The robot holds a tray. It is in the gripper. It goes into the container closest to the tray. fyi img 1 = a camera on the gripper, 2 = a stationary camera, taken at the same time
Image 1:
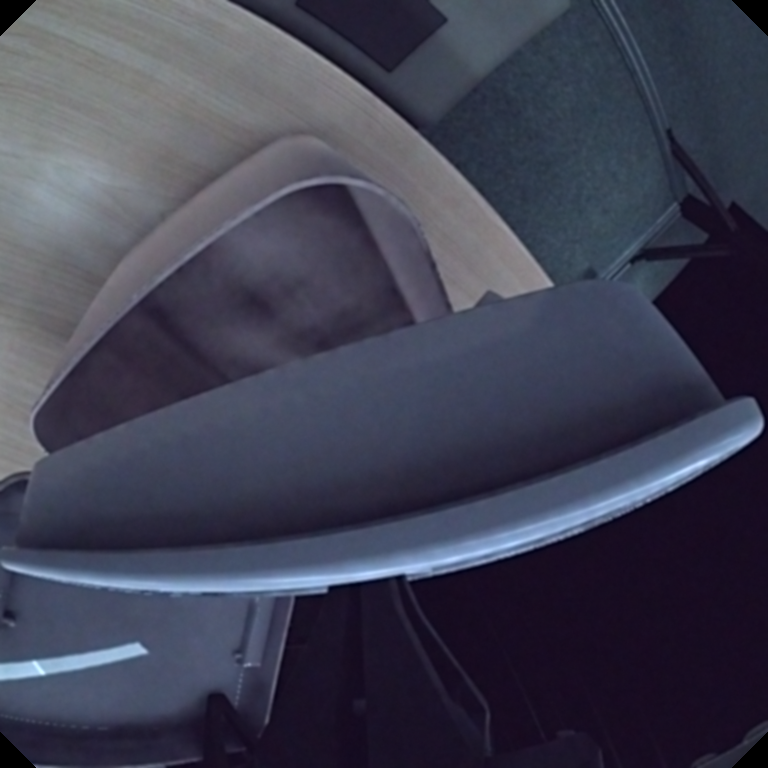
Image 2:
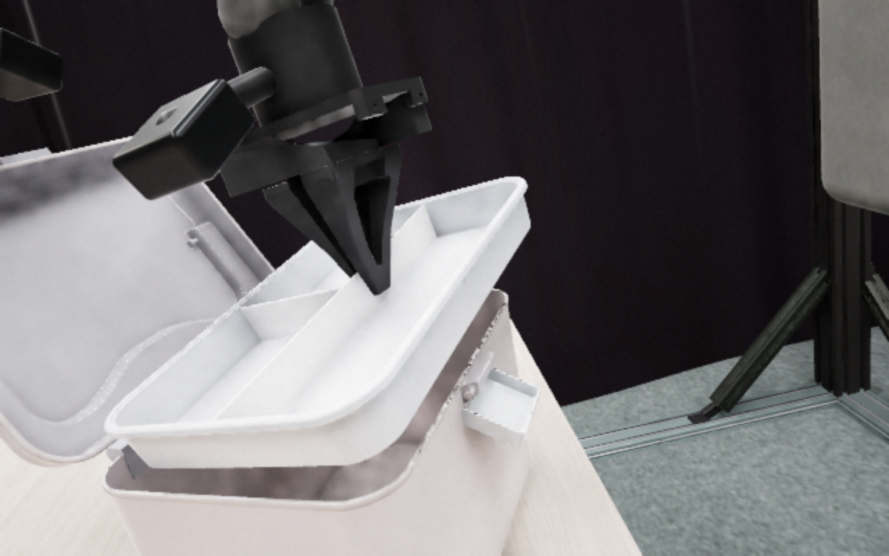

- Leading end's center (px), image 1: [379, 513]
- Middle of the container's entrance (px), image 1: [319, 480]
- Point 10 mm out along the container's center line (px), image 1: [323, 500]
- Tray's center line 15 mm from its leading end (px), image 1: [386, 550]
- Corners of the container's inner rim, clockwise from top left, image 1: [17, 435], [377, 142], [505, 483], [310, 563]
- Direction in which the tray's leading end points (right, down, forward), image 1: [-0.17, -0.83, 0.53]
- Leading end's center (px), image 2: [361, 327]
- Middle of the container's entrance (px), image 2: [336, 369]
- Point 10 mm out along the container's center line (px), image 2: [332, 353]
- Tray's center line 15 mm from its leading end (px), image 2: [348, 304]
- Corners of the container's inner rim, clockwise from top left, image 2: [80, 488], [312, 302], [513, 286], [385, 505]
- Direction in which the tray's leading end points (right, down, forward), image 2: [0.38, 0.85, 0.36]
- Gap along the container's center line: 25 mm
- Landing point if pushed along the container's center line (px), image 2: [372, 369]
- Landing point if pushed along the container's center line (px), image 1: [364, 461]

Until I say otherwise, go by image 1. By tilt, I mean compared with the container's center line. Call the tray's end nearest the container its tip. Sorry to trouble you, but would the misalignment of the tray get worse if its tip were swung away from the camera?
No

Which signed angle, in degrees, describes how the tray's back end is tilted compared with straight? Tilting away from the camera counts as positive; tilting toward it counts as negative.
+10°

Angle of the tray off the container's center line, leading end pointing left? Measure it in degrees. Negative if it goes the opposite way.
-5

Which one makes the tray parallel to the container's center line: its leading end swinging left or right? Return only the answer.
Left

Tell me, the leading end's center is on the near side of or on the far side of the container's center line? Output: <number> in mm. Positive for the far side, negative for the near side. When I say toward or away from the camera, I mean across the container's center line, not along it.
-8

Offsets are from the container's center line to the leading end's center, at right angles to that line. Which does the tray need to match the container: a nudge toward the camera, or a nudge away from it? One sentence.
It needs a nudge away from the camera.

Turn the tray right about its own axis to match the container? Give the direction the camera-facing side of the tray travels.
No

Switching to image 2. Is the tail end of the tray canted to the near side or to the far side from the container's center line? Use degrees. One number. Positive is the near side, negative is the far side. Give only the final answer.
1

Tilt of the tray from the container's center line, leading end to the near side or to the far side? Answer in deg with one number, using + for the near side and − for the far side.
-1
